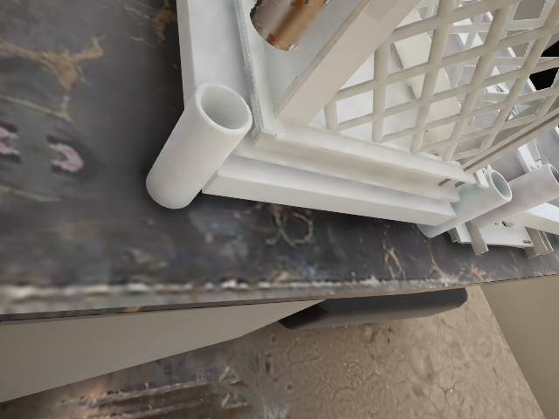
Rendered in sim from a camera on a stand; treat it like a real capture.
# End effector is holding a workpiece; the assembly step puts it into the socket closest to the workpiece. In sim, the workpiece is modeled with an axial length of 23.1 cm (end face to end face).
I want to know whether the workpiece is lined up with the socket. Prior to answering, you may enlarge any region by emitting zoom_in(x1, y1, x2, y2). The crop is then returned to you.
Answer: zoom_in(130, 0, 310, 180)
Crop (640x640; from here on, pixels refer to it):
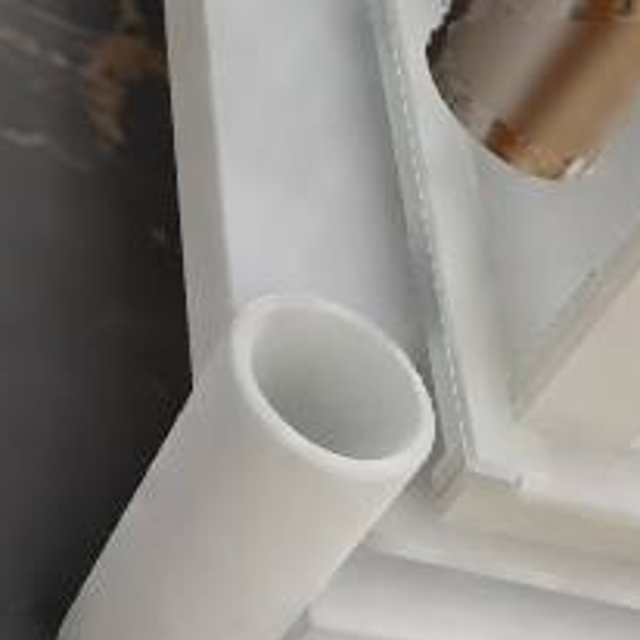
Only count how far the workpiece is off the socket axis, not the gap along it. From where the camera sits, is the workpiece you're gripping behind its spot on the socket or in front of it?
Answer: Behind
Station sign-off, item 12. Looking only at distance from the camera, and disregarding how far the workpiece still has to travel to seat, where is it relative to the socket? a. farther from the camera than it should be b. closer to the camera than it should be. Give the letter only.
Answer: a
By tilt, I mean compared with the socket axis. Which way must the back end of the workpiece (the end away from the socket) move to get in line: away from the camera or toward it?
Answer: Away from the camera
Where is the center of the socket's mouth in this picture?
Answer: (338, 382)
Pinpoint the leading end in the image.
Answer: (514, 98)
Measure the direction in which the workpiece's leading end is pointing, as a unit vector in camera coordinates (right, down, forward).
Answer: [-0.53, 0.39, 0.75]
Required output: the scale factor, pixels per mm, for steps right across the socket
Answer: 11.7
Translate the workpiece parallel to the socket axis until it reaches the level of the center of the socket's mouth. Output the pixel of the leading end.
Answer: (354, 337)
